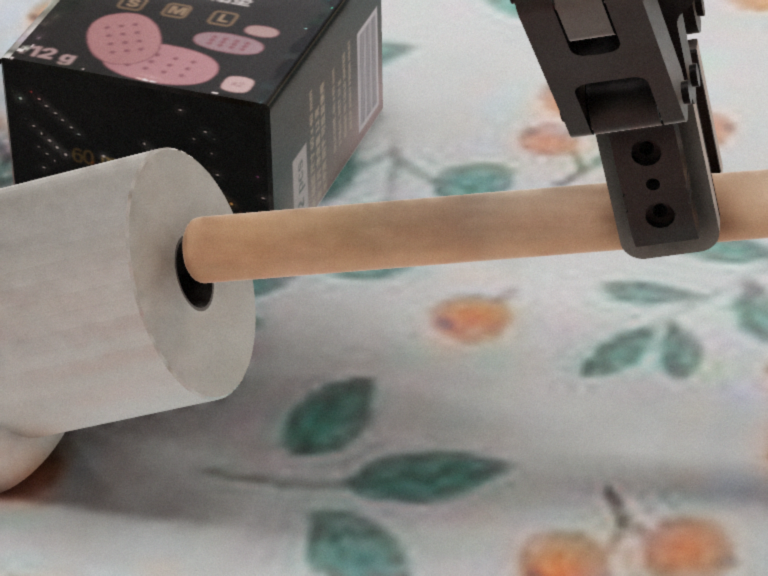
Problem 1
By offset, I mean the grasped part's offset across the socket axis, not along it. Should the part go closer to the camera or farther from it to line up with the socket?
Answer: Farther
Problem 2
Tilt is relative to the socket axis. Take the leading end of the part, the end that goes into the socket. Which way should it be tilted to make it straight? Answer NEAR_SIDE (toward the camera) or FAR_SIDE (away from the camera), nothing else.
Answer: FAR_SIDE
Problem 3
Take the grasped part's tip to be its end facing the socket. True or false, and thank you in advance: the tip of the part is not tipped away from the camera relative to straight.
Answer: True
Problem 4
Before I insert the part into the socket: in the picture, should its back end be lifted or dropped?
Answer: Lifted
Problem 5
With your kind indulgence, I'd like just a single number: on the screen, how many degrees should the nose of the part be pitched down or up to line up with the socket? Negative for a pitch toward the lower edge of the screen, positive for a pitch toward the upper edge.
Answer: -8°
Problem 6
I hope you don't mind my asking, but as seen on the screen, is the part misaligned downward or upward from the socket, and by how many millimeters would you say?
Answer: Upward, 5.4 mm
